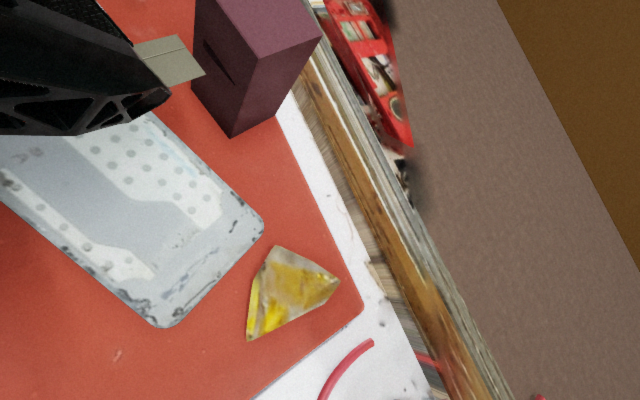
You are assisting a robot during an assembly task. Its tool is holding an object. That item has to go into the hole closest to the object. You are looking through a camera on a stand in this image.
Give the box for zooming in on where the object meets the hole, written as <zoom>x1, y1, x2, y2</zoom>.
<zoom>110, 0, 250, 140</zoom>
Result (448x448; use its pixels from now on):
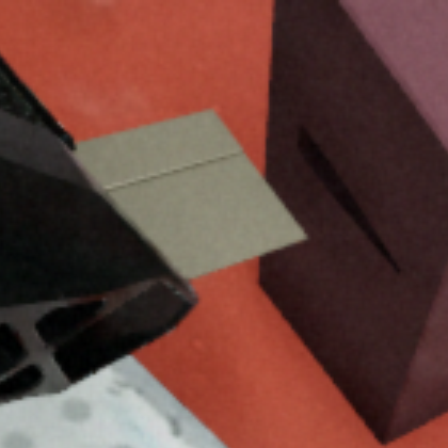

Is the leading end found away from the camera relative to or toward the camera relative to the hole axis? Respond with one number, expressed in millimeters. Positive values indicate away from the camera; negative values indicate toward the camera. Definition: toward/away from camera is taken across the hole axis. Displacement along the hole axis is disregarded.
-3

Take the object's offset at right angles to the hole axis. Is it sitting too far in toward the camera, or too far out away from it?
Too far in toward the camera

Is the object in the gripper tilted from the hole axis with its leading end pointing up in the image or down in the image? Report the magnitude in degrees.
Down, 1°

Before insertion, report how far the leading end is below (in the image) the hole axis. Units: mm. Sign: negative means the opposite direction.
-7

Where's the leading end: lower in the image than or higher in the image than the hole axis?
Higher

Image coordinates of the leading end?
(260, 175)

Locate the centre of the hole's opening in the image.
(349, 204)

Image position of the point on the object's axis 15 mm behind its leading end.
(149, 208)

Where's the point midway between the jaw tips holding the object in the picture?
(113, 218)

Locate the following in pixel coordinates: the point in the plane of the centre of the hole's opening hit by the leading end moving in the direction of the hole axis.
(337, 151)
